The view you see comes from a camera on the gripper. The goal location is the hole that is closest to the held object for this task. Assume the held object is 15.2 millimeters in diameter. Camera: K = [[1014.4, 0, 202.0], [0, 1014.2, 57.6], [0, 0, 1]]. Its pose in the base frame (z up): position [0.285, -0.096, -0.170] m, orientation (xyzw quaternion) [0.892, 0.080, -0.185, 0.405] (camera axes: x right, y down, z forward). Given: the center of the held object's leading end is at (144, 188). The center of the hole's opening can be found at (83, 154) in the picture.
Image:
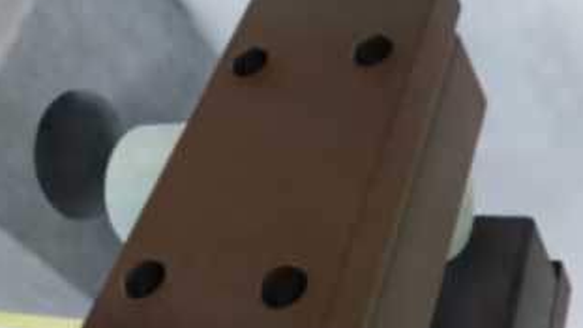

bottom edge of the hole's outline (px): (84, 220)
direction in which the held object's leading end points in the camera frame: [-0.82, 0.08, 0.57]
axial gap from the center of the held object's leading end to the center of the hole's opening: 0.010 m
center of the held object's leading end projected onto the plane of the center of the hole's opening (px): (84, 189)
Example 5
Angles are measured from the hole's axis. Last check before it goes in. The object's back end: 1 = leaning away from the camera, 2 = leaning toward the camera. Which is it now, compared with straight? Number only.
1
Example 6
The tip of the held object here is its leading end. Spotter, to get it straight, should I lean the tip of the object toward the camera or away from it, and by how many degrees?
Away from the camera, 3°
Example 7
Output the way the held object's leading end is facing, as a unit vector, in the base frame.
[-0.88, -0.48, 0.03]
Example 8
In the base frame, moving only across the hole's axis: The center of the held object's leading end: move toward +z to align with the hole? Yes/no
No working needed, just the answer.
no
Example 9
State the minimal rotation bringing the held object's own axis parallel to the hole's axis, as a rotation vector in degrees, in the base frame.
[1, -2, 3]
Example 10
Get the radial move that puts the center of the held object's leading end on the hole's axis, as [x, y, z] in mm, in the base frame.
[-1.6, 2.6, -3.3]
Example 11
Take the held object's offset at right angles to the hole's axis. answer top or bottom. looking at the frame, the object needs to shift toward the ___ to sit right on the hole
top
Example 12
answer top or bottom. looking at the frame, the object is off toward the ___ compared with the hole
bottom
